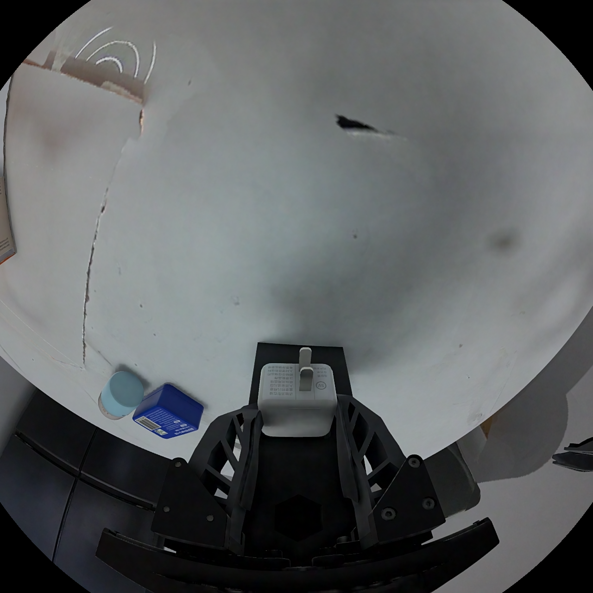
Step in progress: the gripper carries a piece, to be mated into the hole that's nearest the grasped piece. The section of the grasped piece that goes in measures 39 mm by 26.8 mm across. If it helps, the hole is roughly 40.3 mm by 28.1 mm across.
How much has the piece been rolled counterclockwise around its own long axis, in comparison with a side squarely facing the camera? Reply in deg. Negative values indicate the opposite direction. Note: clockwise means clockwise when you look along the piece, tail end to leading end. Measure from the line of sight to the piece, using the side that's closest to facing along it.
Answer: 4
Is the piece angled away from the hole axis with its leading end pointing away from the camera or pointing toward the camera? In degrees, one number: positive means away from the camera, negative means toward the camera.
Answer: -1
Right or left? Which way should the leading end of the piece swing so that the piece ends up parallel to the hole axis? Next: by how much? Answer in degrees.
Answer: 3° left
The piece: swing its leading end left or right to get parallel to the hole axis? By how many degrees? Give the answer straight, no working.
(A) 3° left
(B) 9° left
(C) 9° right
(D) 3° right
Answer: A
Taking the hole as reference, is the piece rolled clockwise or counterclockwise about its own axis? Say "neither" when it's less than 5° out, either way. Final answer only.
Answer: neither
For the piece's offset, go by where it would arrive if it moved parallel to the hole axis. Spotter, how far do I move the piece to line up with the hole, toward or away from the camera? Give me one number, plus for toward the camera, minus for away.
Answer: -3.3 mm
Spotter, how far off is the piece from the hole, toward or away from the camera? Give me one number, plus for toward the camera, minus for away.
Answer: +3.3 mm
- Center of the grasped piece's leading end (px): [295, 419]
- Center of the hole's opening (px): [297, 418]
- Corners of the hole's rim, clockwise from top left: [266, 399], [327, 401], [331, 438], [264, 436]
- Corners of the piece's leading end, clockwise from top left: [268, 402], [321, 402], [324, 437], [265, 437]
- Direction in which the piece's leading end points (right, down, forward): [-0.04, 0.86, 0.51]
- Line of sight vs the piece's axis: 31°
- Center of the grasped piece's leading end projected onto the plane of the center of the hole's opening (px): [294, 422]
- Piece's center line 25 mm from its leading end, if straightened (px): [299, 397]
